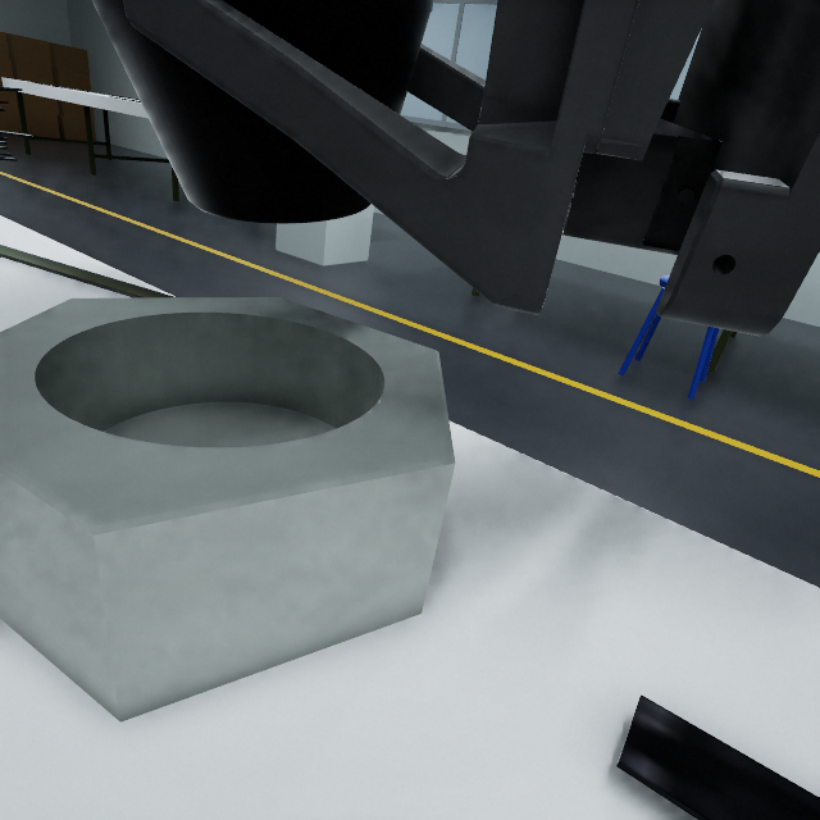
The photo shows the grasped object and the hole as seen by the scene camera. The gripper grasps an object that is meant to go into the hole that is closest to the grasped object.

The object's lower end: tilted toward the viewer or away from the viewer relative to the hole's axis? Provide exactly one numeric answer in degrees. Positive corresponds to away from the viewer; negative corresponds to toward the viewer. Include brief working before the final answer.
If it were straight, the object would be seen about 83° from end-on
It's seen about 76° from end-on
Its rear end leans 83 - 76 = 7° toward the viewer, so its lower end points away from the viewer
=> 7

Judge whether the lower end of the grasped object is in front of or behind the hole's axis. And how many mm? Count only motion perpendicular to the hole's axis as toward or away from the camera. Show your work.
Lower end at (284, 197), hole at (226, 363)
Gap along the axis ≈ 27.2 mm
Pushed straight in, it lands at (279, 306)
Its miss has a component of 59.0 px away from the viewer
Scale that way ≈ 1.5 px/mm
Offset = 59.0 / 1.5 = 39.3 mm
=> 39.3 mm behind

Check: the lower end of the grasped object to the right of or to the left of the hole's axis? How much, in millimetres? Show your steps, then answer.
Lower end at (284, 197), hole at (226, 363)
Gap along the axis ≈ 27.2 mm
Pushed straight in, it lands at (279, 306)
Its miss has a component of 50.3 px to the right
Scale that way ≈ 4.54 px/mm
Offset = 50.3 / 4.54 = 11.1 mm
=> 11.1 mm right

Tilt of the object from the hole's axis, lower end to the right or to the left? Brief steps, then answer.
Lower end at (284, 197)
30 mm back along its center line: (272, 47)
If it were straight, that would be at (291, 50)
The difference has a component of 19.4 px to the left
At about 4.93 px/mm, that's 19.4 / 4.93 = 3.9 mm
Its rear end leans asin(3.9 / 30) = 7° that way, so its lower end points to the right
=> Right
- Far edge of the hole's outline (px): (234, 313)
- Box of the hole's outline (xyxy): [34, 312, 384, 447]
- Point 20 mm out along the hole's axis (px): (226, 260)
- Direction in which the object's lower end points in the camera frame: [-0.05, 0.81, 0.58]
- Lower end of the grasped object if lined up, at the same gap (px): (226, 218)
